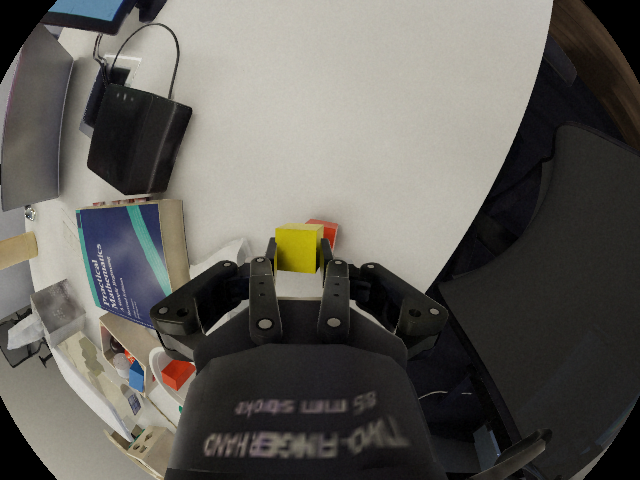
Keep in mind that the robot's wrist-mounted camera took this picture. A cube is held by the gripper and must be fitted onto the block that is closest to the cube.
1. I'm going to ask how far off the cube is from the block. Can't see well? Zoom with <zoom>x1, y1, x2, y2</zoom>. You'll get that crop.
<zoom>260, 180, 360, 280</zoom>
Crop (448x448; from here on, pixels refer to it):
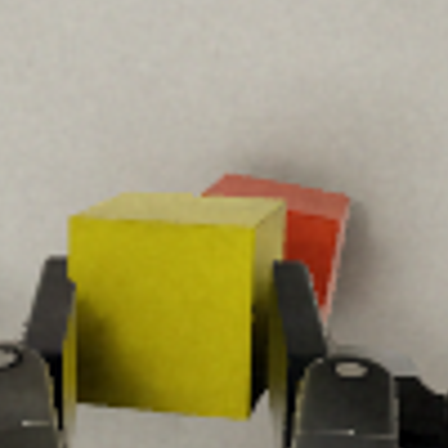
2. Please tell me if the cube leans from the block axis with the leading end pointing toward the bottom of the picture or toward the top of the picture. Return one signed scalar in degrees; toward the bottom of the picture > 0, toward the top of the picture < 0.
2
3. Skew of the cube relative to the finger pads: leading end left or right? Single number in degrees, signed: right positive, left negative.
14
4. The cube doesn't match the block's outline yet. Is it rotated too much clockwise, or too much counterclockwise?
It's rotated too much counterclockwise.
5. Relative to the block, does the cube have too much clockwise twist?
No.
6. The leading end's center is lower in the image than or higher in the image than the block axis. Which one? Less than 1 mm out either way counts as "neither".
higher
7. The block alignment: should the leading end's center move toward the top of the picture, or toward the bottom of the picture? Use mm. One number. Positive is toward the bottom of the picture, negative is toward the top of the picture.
7
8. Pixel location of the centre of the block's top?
(256, 276)
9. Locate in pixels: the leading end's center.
(201, 279)
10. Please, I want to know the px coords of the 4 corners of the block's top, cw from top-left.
(196, 192), (340, 221), (314, 358), (176, 329)
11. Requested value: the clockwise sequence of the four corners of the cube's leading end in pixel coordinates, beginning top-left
(123, 190), (286, 199), (279, 367), (122, 353)
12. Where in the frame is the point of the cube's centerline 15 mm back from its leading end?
(181, 297)
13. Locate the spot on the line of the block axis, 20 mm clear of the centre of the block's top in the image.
(237, 301)
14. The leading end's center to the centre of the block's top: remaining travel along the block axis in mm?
Unclear at this size: probably 16 to 40 mm. A closer look would help.
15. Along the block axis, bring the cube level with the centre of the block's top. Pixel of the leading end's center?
(234, 243)
